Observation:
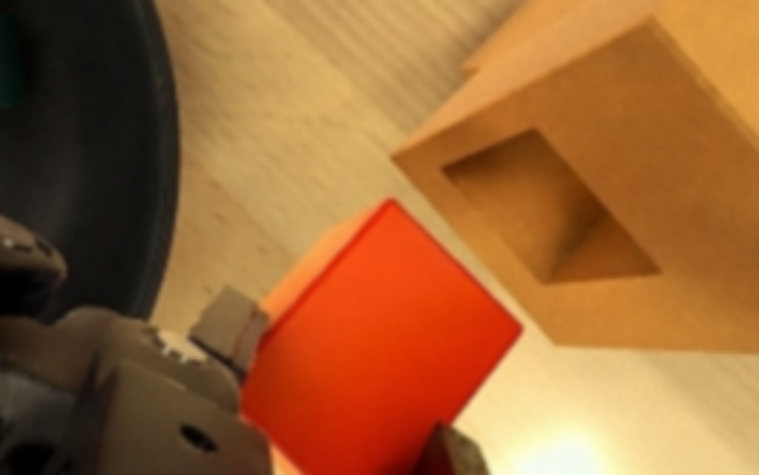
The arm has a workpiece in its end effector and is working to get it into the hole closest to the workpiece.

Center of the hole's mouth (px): (538, 215)
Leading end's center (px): (418, 271)
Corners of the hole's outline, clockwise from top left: (438, 168), (534, 126), (665, 274), (541, 285)
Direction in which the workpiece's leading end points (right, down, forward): [0.66, -0.67, 0.35]
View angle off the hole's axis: 65 deg
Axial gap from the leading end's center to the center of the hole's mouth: 22 mm
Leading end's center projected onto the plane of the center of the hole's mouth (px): (505, 183)

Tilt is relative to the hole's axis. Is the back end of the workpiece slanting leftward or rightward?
It slants rightward.

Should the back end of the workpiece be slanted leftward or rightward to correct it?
It should be slanted leftward.

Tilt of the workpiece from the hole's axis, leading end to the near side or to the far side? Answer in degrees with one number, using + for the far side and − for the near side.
-1

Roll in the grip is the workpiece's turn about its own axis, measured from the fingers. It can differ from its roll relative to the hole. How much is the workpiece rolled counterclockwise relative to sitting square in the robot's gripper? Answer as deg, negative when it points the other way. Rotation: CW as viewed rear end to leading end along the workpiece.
-3

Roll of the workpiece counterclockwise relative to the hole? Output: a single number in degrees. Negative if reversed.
+2

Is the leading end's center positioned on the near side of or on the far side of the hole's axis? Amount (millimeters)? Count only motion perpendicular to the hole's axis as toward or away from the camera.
0 mm

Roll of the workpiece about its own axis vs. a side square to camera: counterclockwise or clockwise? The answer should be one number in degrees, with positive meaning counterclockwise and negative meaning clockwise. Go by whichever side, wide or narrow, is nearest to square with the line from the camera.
-11
